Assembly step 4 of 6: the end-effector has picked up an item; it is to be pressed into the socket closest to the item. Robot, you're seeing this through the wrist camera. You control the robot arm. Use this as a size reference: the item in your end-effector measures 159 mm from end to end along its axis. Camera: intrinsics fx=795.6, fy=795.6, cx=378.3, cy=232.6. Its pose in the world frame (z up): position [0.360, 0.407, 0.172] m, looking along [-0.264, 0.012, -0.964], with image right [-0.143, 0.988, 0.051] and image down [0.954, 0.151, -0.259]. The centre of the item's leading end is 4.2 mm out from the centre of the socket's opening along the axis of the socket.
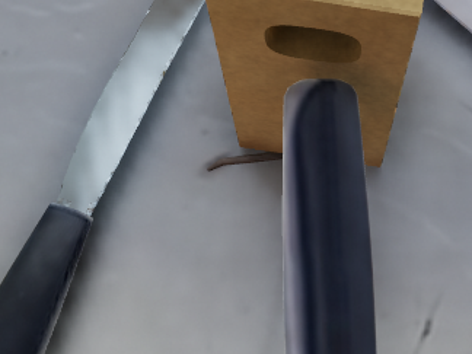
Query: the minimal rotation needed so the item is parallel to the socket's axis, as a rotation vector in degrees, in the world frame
[0, -1, -10]
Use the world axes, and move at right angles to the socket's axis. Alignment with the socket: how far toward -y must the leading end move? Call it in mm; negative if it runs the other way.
2
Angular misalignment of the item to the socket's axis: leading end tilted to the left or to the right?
left
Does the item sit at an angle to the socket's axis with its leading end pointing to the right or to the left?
left
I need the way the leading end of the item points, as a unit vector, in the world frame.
[-0.98, -0.20, 0.02]
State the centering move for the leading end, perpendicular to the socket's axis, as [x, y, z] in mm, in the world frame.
[0.0, -1.7, 4.5]
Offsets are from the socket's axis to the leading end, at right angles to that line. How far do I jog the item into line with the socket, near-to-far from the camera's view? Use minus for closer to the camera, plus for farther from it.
-4 mm
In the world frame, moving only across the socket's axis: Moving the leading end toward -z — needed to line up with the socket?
no
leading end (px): (320, 81)
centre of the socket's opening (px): (313, 44)
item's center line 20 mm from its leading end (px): (324, 196)
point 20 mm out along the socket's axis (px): (295, 159)
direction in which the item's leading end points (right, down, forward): [-0.05, -0.97, 0.24]
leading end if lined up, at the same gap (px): (309, 67)
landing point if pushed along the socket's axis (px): (323, 59)
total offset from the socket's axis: 5 mm
